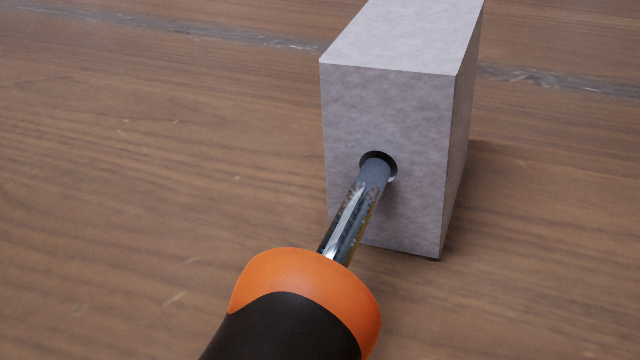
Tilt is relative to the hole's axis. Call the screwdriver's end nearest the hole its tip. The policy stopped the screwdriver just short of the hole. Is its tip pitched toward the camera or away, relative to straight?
Its tip is pitched toward the camera.
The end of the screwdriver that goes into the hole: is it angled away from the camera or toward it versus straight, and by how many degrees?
Toward the camera, 3°
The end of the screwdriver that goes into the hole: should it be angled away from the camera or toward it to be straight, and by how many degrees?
Away from the camera, 3°
